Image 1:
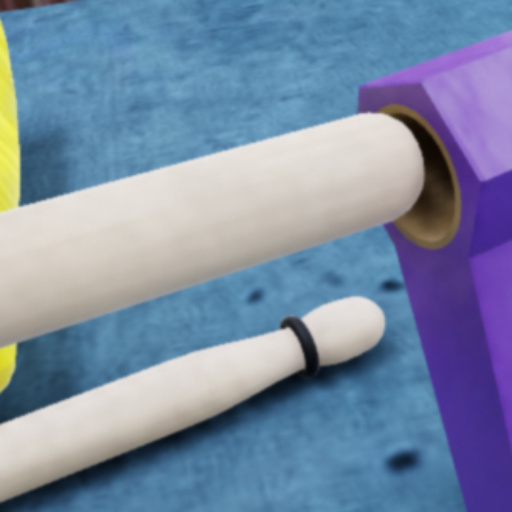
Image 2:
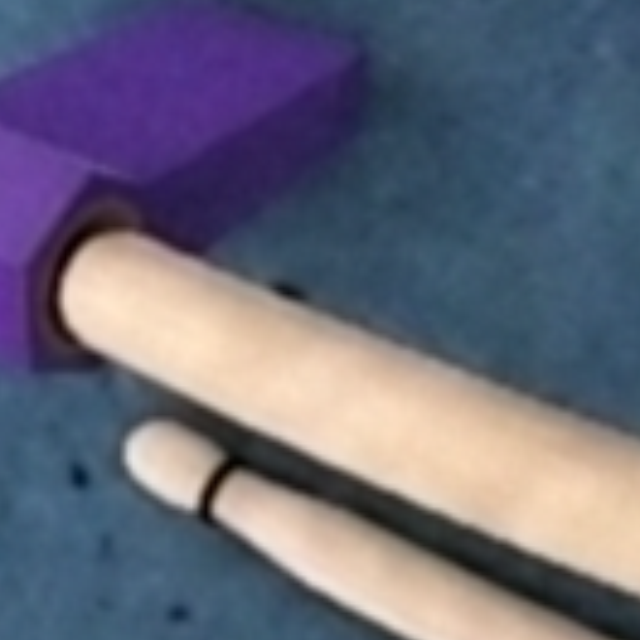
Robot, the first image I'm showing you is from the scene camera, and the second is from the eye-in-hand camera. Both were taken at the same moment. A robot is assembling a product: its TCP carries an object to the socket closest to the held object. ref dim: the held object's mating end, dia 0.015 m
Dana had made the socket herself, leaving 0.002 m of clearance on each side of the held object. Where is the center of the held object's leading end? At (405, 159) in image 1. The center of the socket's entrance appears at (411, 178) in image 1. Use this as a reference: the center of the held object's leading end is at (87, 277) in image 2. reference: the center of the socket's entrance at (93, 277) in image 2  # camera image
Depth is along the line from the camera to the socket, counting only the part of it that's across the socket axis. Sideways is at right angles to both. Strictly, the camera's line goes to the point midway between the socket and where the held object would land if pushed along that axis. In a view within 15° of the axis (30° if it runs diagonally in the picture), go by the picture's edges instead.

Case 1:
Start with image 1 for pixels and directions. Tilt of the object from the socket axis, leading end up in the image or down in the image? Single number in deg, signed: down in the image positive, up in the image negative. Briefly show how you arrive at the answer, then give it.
Leading end at (405, 159)
30 mm back along its center line: (212, 216)
If it were straight, that would be at (215, 235)
The difference has a component of 19.0 px up in the image
At about 7.97 px/mm, that's 19.0 / 7.97 = 2.4 mm
Its back end leans asin(2.4 / 30) = 5° that way, so its leading end points down in the image
So: +5

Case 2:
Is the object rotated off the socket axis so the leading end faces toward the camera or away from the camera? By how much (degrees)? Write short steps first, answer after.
If it were straight, the object would be seen about 58° from end-on
It's seen about 56° from end-on
Its back end leans 58 - 56 = 2° toward the camera, so its leading end points away from the camera
So: Away, 2°

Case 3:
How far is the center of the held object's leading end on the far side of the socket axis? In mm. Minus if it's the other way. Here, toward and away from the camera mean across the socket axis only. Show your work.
Image 1: leading end at (405, 159), socket at (411, 178)
Image 2: leading end at (87, 277), socket at (93, 277)
Let g be the gap along the axis, d the offset away from image 1's camera, and s the offset downward in image 1
s ≈ -2.7 mm
In image 1 it looks -0.2 mm out along the axis: 0.85 g + 0.53 d + 0.01 s = -0.2
In image 2 it looks 0.3 mm across the axis (down is positive): 0.6 d - 0.8 s = 0.3
Solving: g = 1.7 mm, d = -3.1 mm
So: -3.1

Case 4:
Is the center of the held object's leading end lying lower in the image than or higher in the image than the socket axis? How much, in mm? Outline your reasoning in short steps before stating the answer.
Leading end at (405, 159), socket at (411, 178)
Gap along the axis ≈ 1.7 mm
Pushed straight in, it lands at (415, 155)
Its miss has a component of 19.7 px up in the image
Scale that way ≈ 7.2 px/mm
Offset = 19.7 / 7.2 = 2.7 mm
So: Higher, 2.7 mm

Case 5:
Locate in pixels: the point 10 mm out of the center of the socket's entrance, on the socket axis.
(353, 202)

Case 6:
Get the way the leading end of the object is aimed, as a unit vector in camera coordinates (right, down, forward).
[0.87, -0.30, 0.40]

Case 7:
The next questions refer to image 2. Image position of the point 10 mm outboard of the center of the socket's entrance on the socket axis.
(155, 303)

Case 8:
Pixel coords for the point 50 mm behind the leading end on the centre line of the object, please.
(425, 431)

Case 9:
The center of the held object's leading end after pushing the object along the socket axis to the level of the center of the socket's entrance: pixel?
(76, 272)
